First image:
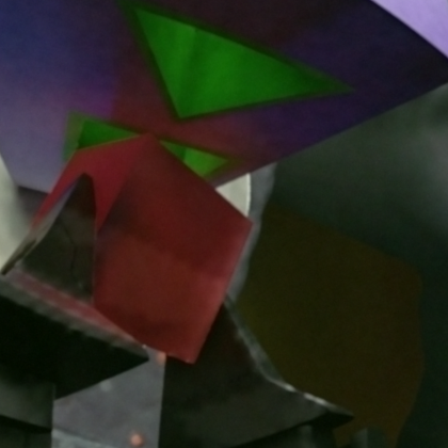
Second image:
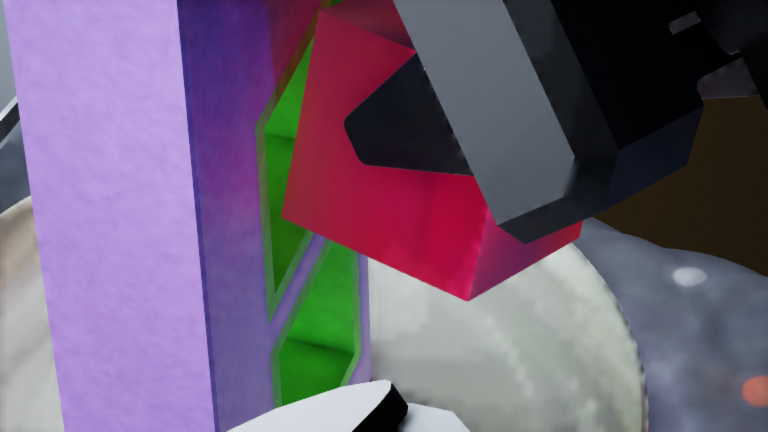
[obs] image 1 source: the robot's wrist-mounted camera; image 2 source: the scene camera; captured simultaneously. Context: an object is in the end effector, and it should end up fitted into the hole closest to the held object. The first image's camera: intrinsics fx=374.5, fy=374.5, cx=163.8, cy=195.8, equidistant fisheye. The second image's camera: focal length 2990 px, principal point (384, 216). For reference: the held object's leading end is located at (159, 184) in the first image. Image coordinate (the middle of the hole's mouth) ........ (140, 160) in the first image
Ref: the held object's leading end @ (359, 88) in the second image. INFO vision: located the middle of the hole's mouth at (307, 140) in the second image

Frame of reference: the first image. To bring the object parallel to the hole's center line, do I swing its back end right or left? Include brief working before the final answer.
Leading end at (159, 184)
30 mm back along its center line: (120, 261)
If it were straight, that would be at (143, 270)
The difference has a component of 24.1 px left
At about 3.03 px/mm, that's 24.1 / 3.03 = 8.0 mm
Its back end leans asin(8.0 / 30) = 15° that way, so its leading end points right
Answer: right

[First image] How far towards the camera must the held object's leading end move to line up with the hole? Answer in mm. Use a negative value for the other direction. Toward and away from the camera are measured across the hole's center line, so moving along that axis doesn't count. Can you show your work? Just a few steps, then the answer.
The first image: leading end at (159, 184), hole at (140, 160)
The second image: leading end at (359, 88), hole at (307, 140)
Let g be the gap along the axis, d the offset away from the first image's camera, and s the offset to the right in the first image
s ≈ 8.3 mm
In the first image it looks 6.6 mm out along the axis: 0.95 g + 0.3 d - 0.01 s = 6.6
In the second image it looks -13.9 mm across the axis (down is positive): 0.55 d - 0.84 s = -13.9
Solving: g = 11.0 mm, d = -12.6 mm
Answer: -12.6

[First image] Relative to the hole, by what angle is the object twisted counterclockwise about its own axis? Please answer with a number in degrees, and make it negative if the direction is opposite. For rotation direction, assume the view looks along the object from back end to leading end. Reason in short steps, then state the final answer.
Across its leading end, its midline runs from (105, 142) to (204, 218)
Matched to the hole, that would run from (96, 148) to (218, 217)
So it's rolled about 22° clockwise
Answer: -22

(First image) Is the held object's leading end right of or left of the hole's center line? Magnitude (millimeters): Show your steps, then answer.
Leading end at (159, 184), hole at (140, 160)
Gap along the axis ≈ 11.0 mm
Pushed straight in, it lands at (164, 154)
Its miss has a component of 22.5 px right
Scale that way ≈ 2.7 px/mm
Offset = 22.5 / 2.7 = 8.3 mm
Answer: right, 8.3 mm

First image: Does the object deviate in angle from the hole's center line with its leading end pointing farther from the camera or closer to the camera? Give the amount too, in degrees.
farther, 4°

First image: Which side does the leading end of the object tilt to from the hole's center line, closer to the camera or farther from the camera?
farther
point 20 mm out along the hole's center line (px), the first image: (130, 210)
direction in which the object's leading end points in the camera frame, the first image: [0.42, -0.85, 0.30]
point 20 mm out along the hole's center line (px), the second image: (390, 158)
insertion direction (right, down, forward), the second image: [-0.95, -0.21, 0.24]
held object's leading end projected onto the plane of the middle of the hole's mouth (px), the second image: (313, 78)
